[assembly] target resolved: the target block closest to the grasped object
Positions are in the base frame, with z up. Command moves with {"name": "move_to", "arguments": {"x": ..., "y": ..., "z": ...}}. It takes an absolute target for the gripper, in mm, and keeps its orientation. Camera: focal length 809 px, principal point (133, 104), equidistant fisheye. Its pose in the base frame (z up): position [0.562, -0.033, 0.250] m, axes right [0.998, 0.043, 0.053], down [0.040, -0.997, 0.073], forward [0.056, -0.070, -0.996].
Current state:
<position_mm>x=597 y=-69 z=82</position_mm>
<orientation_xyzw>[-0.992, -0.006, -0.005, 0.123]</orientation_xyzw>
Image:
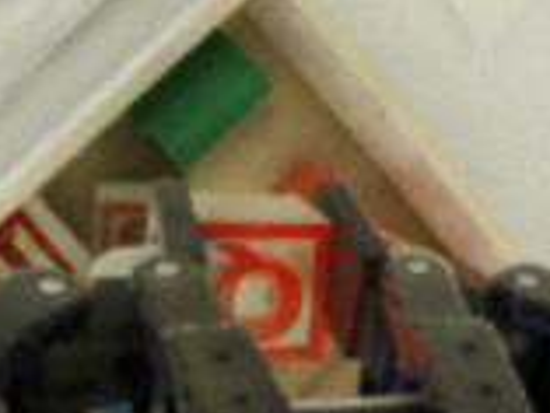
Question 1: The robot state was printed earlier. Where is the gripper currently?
x=597 y=-69 z=82
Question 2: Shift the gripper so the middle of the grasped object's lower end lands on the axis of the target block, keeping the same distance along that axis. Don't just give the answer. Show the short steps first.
Now at x=597 y=-69 z=82
Move by x=-16 y=-9 z=0
x: 597 - 16 = 581
y: -69 - 9 = -78
z: 82 + 0 = 82
So: {"name": "move_to", "arguments": {"x": 581, "y": -78, "z": 82}}
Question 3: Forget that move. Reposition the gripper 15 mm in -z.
{"name": "move_to", "arguments": {"x": 597, "y": -69, "z": 67}}
